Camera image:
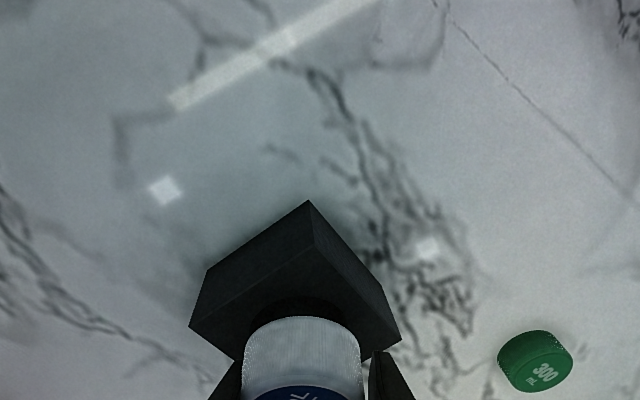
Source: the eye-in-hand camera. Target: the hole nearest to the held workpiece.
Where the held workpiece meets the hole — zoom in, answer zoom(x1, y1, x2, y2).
zoom(200, 150, 450, 400)
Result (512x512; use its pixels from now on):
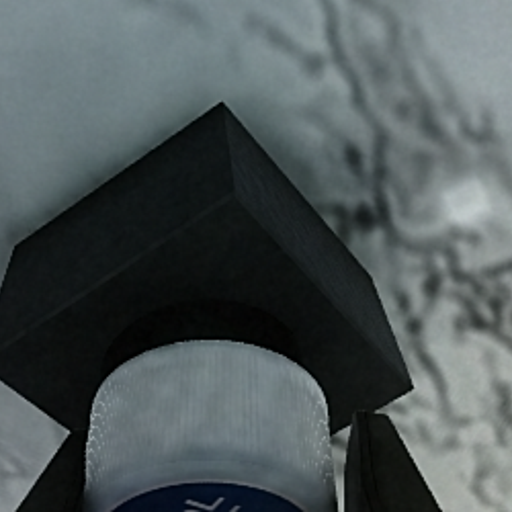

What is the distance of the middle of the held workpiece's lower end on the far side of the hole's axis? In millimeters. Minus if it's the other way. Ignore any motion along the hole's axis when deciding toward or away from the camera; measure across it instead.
-8.6

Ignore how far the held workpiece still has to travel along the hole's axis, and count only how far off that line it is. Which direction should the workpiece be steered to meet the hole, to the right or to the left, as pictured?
It should be steered to the left.

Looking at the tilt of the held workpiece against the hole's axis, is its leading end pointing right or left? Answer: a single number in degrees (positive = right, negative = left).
4

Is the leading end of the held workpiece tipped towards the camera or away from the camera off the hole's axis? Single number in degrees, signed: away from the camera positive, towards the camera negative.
-5

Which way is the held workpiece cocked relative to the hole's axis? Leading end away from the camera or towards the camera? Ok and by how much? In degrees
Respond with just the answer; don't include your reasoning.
5 degrees towards

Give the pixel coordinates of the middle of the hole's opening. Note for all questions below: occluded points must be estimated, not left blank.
(203, 378)

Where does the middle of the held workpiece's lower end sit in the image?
(210, 417)

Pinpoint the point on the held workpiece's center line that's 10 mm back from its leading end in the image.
(208, 495)

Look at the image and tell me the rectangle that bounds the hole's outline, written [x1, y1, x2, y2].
[99, 299, 304, 447]

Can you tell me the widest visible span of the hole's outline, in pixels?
206

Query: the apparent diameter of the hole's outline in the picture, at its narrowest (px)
147

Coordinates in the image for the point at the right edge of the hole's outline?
(304, 370)

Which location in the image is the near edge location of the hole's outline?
(199, 299)

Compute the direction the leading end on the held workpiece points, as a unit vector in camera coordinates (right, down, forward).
[-0.02, -0.52, 0.86]

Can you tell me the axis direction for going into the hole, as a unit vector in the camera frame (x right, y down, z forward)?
[-0.09, -0.44, 0.89]

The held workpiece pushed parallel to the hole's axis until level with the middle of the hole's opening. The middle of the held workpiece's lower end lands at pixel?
(205, 336)

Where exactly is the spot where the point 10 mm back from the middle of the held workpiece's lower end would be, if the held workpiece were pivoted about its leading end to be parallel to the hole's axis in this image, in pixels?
(214, 490)
